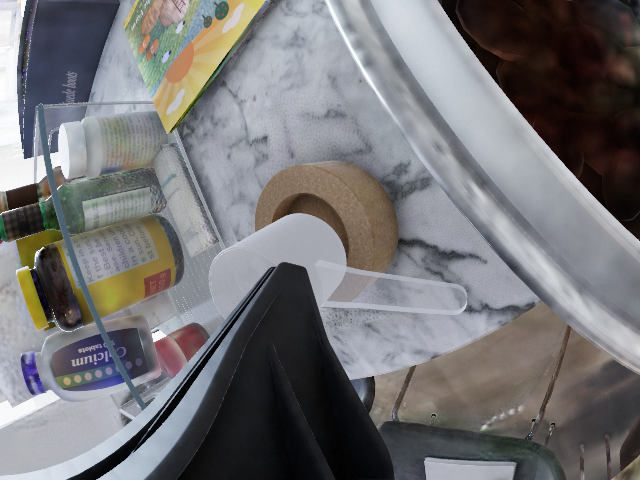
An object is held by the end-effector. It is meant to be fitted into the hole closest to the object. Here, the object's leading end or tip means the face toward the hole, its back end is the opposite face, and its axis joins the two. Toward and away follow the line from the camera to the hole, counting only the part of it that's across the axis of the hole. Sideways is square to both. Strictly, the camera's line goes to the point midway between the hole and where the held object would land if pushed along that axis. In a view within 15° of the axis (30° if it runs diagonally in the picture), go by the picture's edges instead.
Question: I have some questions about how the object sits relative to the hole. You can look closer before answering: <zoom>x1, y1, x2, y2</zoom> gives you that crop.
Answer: <zoom>240, 170, 460, 390</zoom>
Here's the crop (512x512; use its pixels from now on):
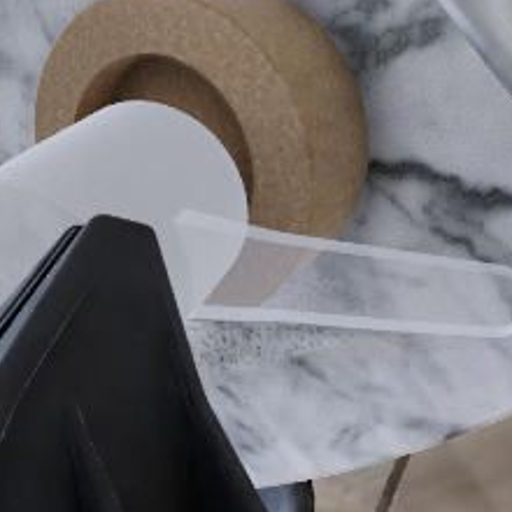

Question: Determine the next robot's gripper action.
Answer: Tilt the object's back end 7.5 deg toward the top of the picture and 5.9 deg away from the viewer, pivoting on its leading end. Move the object 6.5 mm toward the top of the picture. Then slide it straight in.
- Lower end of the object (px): [156, 195]
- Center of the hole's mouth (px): [155, 163]
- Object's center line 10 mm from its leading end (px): [134, 213]
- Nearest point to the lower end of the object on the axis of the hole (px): [140, 170]
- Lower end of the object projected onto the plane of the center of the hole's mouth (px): [171, 188]
